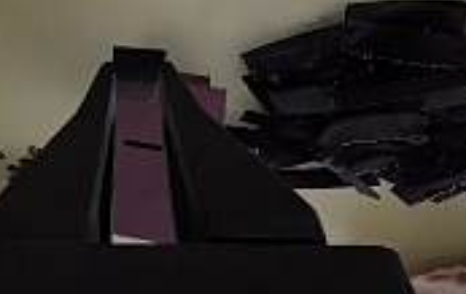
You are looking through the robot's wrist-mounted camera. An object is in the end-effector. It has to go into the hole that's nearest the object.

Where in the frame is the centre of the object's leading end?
(130, 100)
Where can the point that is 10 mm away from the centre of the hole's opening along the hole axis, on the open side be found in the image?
(145, 142)
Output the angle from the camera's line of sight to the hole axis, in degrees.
9
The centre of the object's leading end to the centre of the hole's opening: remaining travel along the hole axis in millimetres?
Hard to tell when looking along the axis: about 3 to 27 mm. A look from the side would settle it.
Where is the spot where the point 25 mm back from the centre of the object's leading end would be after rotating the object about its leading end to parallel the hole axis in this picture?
(133, 83)
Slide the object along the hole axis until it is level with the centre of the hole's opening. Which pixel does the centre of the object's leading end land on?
(128, 112)
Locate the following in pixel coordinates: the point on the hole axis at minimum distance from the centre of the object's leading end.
(148, 136)
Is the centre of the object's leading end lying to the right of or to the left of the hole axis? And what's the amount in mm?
6.1 mm left
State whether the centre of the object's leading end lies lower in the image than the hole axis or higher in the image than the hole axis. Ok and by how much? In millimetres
13.3 mm higher
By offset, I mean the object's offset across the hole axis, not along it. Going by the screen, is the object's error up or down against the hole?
The error is up on the screen.
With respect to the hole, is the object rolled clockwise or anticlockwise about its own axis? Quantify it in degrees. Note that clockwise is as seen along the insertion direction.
4° anticlockwise
